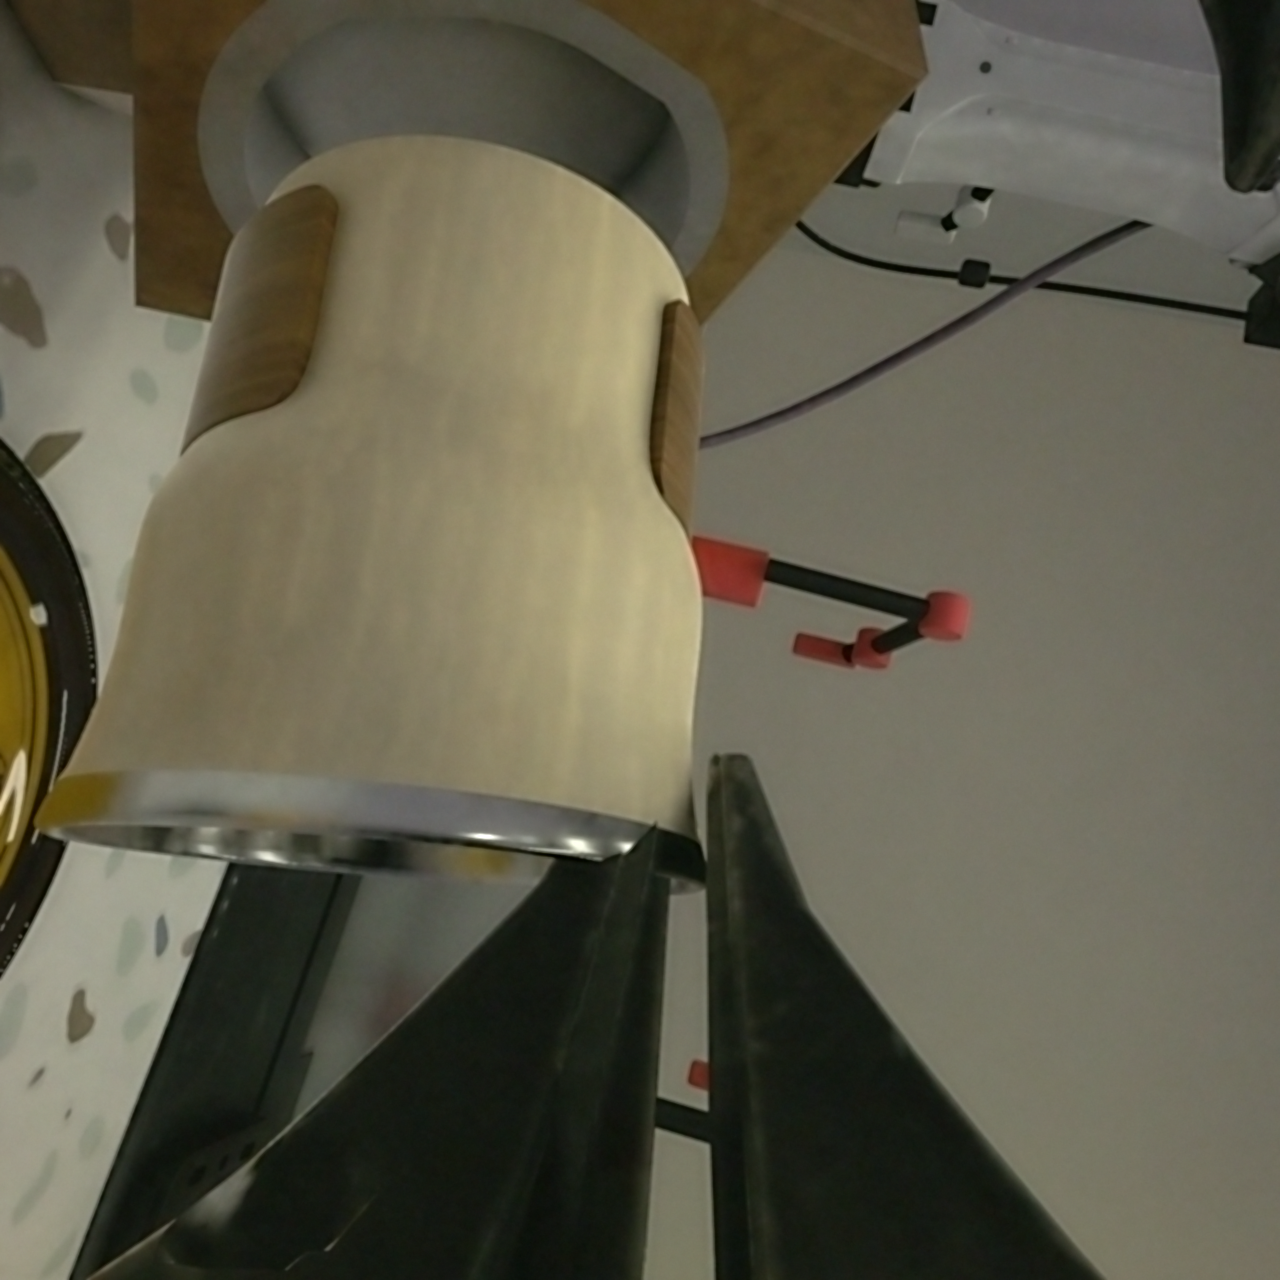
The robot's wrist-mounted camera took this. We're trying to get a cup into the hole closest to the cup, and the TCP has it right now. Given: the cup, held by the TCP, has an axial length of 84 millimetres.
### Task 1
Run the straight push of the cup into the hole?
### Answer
Not yet. Tilt the cup's back end 8 deg right, pivoting on its leading end. Move the cup 0.0050 m away from the camera. Then slide it straight in.
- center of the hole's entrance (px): (476, 203)
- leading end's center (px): (480, 303)
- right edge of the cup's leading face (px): (686, 335)
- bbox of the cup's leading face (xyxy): [259, 127, 690, 416]
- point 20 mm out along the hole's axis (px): (479, 306)

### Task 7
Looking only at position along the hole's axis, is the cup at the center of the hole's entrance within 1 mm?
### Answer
no
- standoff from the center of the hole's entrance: 0.0231 m
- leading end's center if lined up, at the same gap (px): (479, 323)
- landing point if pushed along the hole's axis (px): (478, 180)
